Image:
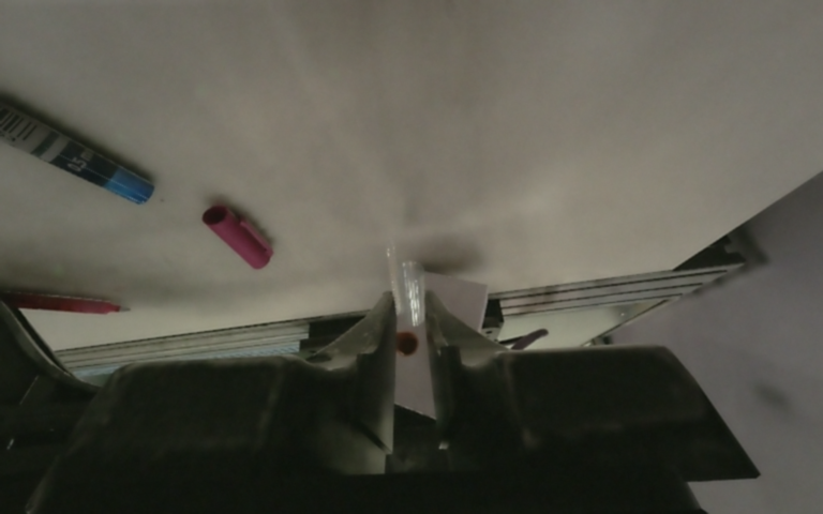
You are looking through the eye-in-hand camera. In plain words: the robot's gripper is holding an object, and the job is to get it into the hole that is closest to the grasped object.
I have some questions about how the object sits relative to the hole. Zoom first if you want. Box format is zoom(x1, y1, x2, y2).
zoom(300, 220, 470, 390)
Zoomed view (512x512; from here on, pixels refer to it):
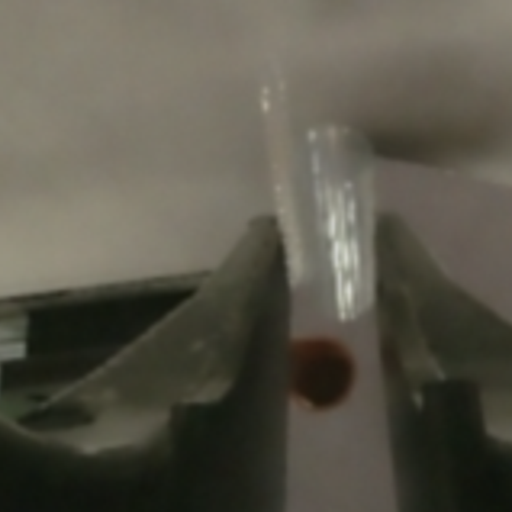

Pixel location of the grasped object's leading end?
(333, 287)

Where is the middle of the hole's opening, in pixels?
(311, 370)

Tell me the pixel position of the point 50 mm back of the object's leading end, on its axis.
(313, 82)

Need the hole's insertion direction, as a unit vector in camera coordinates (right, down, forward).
[0.22, 0.45, 0.87]

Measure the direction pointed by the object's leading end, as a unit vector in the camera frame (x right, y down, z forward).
[0.05, 0.68, 0.73]

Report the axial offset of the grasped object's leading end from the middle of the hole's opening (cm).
3.17 cm

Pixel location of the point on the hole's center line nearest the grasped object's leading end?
(266, 337)

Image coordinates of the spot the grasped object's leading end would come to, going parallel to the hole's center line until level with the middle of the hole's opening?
(367, 328)

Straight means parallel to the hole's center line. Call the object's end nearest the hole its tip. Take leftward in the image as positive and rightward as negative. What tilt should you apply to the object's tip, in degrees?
-9°

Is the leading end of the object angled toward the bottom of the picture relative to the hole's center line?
Yes

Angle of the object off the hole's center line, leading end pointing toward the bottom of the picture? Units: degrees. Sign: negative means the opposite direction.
16

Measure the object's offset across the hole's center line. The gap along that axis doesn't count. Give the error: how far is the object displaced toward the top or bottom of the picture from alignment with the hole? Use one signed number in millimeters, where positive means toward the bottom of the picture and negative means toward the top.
-8.0 mm

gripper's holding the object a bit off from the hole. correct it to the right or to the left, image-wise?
to the left

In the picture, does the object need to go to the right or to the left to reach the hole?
It needs to go to the left.
